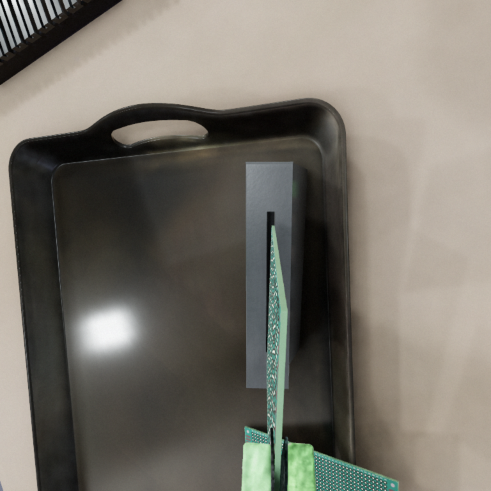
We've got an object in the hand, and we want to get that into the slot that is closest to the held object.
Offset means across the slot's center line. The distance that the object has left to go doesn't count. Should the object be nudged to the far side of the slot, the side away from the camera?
No
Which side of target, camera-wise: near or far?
Far.
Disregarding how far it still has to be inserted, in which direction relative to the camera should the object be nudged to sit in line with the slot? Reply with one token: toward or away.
toward
